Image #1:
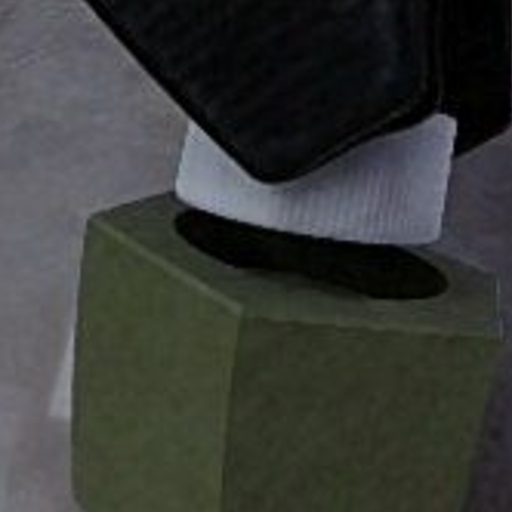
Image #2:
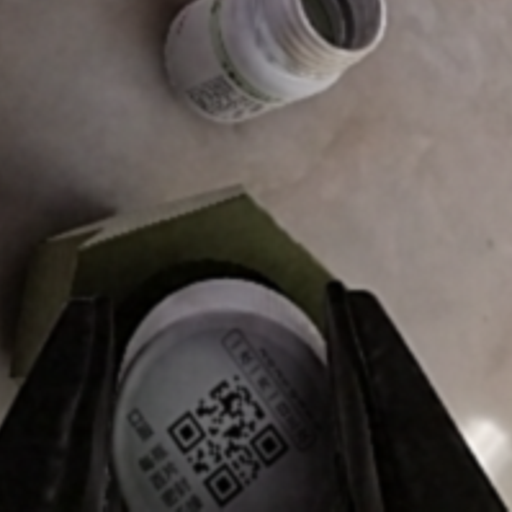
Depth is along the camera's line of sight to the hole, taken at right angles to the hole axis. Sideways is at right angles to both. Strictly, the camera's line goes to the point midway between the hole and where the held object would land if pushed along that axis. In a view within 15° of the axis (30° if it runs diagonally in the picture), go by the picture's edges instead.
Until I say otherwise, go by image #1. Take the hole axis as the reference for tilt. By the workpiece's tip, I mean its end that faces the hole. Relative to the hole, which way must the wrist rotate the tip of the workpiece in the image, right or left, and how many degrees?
Left, 4 degrees
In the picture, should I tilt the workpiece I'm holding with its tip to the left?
Yes
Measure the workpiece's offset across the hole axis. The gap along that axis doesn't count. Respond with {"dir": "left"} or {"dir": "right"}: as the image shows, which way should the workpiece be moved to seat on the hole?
{"dir": "right"}
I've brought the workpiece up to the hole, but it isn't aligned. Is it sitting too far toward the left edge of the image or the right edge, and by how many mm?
The left edge, 1.3 mm
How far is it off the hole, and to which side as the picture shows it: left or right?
1.3 mm to the left
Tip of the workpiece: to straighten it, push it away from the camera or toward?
Away
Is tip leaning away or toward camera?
toward
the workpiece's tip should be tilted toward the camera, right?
no
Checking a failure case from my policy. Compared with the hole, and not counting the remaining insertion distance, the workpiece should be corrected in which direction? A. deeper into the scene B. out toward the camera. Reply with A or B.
A
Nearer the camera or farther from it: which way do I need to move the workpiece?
Farther from it.
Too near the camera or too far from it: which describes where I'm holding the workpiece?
Too near the camera.
